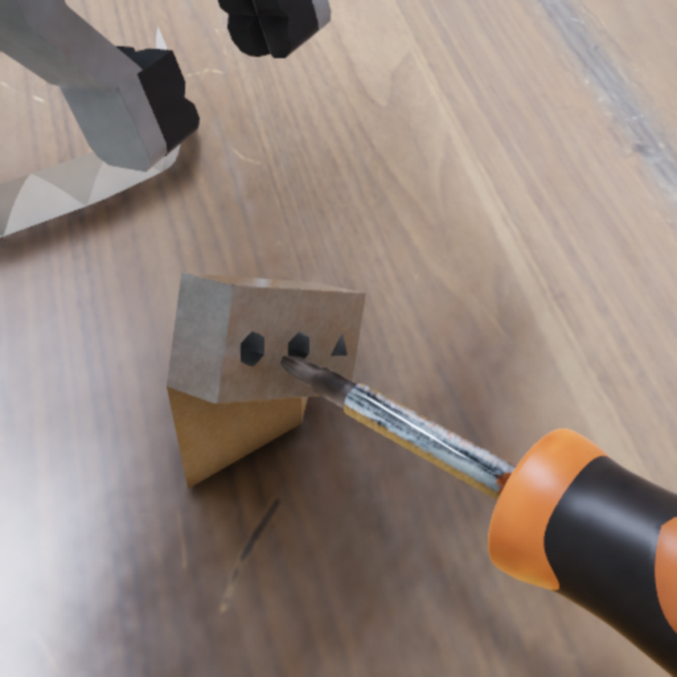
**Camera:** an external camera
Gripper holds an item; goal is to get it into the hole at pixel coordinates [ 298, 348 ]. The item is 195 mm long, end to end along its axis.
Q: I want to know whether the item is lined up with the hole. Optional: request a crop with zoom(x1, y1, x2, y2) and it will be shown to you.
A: zoom(210, 260, 400, 450)
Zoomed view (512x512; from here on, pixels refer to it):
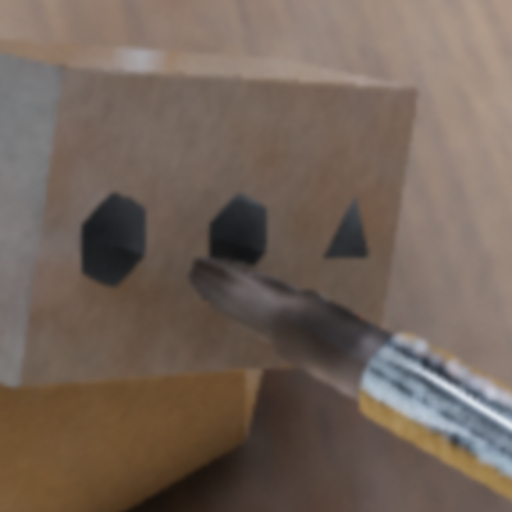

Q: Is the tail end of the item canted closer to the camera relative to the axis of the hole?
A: no

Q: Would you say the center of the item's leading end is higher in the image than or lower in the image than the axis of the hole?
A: lower

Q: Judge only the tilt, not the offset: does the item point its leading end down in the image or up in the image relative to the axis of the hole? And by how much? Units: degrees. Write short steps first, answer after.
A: Leading end at (197, 267)
30 mm back along its center line: (437, 400)
If it were straight, that would be at (445, 341)
The difference has a component of 59.8 px down in the image
At about 11.54 px/mm, that's 59.8 / 11.54 = 5.2 mm
Its tail end leans asin(5.2 / 30) = 10° that way, so its leading end points up in the image
Answer: up, 10°

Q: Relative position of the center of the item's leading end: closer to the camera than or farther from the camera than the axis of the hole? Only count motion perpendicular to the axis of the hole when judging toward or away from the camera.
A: closer

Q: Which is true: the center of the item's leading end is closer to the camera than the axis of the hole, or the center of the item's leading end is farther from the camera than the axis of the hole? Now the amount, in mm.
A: closer, 9.5 mm
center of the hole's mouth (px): (238, 238)
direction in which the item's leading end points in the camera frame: [-0.73, -0.37, 0.57]
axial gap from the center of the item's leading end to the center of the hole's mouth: 4.3 mm
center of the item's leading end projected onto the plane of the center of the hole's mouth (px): (165, 257)
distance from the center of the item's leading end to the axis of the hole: 10.2 mm
